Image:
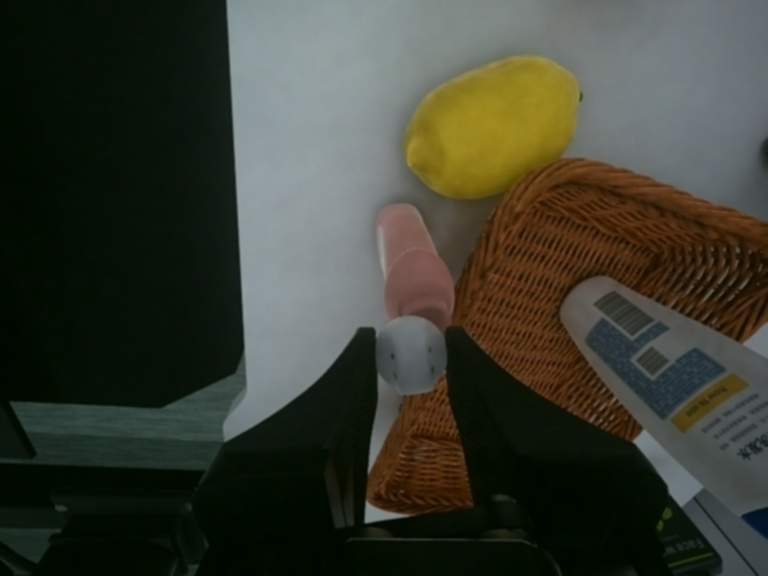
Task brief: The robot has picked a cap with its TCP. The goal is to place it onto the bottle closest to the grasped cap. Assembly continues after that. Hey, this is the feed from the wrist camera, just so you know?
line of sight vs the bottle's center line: 37°
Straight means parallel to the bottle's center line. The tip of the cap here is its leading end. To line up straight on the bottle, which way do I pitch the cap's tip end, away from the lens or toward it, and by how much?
Toward the lens, 24°
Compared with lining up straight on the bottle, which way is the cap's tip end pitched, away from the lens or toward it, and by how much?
Away from the lens, 24°
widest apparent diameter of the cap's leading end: 72 px
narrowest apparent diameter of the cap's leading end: 70 px
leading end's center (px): (409, 350)
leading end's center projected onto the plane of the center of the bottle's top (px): (407, 337)
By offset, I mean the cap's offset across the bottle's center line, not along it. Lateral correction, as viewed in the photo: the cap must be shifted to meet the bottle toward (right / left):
Right
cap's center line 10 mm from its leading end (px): (411, 358)
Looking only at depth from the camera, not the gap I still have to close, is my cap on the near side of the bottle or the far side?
It's on the far side.
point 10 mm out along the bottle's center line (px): (433, 339)
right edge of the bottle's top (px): (451, 317)
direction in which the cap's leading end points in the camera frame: [0.01, -0.09, 1.00]
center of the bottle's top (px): (428, 323)
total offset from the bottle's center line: 10.8 mm
